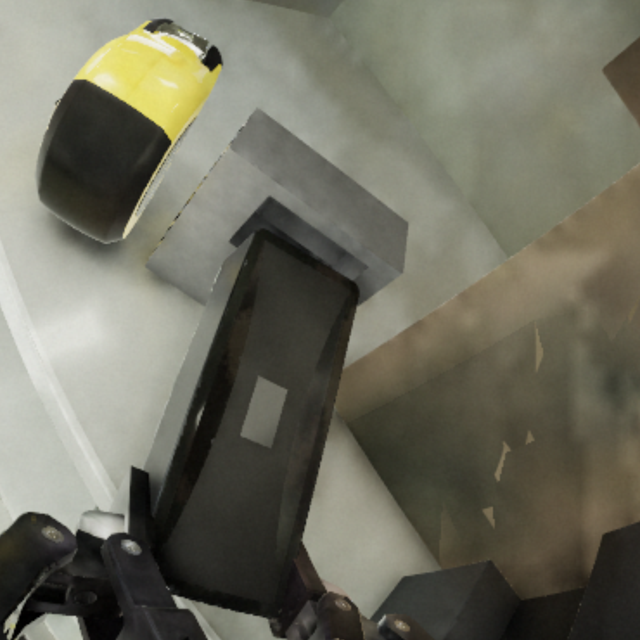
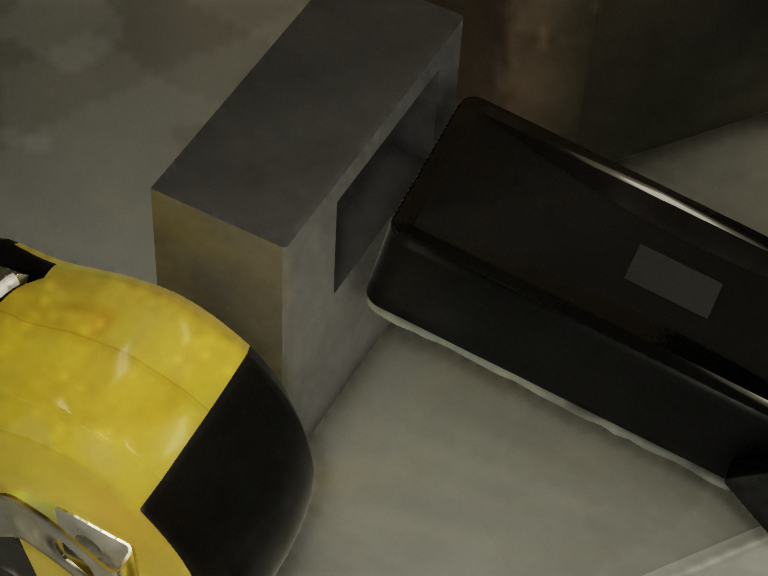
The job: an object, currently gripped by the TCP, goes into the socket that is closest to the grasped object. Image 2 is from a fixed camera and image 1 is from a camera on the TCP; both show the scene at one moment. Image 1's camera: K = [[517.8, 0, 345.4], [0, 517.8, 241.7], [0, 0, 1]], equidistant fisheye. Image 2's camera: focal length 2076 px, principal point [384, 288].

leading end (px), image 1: [291, 270]
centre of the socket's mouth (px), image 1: [297, 254]
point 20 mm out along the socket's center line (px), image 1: [284, 289]
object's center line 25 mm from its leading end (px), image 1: [273, 325]
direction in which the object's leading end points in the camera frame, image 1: [0.20, -0.76, 0.61]
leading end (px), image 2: [411, 197]
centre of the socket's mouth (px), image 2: [386, 181]
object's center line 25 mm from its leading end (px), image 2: [509, 245]
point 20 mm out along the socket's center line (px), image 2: [464, 214]
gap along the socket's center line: 5.9 mm
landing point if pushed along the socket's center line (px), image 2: [388, 187]
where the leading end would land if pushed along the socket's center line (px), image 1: [294, 260]
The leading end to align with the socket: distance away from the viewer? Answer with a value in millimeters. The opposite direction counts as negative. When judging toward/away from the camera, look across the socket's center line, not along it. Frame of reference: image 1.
-3.7
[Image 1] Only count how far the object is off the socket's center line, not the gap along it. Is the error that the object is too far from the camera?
Yes
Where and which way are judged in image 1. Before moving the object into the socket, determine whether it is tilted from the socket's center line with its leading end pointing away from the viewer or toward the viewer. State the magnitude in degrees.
12° toward
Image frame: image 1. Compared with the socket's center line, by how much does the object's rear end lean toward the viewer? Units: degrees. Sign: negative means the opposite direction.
-12
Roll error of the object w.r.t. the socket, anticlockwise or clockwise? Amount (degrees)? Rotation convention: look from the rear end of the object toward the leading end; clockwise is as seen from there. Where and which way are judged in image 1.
0°
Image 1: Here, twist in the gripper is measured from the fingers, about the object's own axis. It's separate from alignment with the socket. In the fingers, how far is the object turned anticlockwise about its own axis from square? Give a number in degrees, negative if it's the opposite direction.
-1
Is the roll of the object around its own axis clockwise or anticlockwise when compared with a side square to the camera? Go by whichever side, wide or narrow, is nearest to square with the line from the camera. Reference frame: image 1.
clockwise
